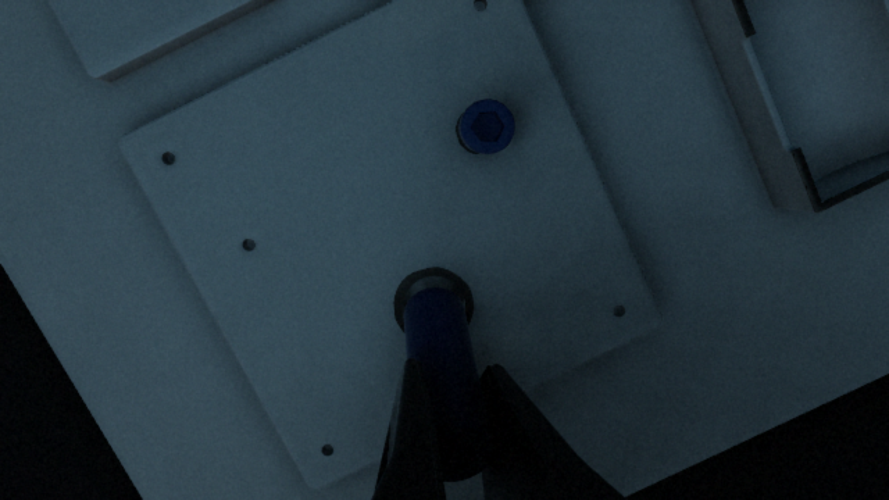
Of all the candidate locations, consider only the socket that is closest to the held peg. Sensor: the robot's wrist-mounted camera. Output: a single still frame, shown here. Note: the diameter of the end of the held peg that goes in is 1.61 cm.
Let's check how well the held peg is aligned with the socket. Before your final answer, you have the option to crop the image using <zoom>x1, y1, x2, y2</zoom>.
<zoom>300, 230, 570, 500</zoom>
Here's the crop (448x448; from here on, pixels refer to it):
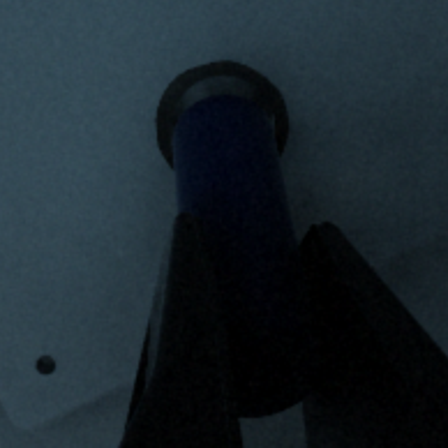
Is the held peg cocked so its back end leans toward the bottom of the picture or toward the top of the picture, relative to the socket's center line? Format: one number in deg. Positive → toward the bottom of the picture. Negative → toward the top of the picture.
+21
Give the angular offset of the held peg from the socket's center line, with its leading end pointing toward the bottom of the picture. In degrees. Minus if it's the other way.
-21
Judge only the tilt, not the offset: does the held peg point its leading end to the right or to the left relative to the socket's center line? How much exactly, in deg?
Left, 4°
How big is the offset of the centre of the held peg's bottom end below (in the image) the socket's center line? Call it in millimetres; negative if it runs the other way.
0
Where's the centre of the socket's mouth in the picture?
(223, 126)
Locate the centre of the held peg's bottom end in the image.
(222, 135)
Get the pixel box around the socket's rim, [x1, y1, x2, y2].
[171, 75, 274, 176]
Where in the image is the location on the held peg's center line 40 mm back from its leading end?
(249, 315)
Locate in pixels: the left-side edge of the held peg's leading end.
(171, 138)
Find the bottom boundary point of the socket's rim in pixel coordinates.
(223, 177)
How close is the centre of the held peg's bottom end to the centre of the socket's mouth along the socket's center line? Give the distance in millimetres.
Hard to tell when looking along the axis: roughly 0 to 18 mm. A look from the side would settle it.
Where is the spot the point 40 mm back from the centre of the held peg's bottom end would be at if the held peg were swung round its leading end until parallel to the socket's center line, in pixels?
(229, 213)
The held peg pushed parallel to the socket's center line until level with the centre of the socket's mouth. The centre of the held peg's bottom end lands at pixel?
(221, 127)
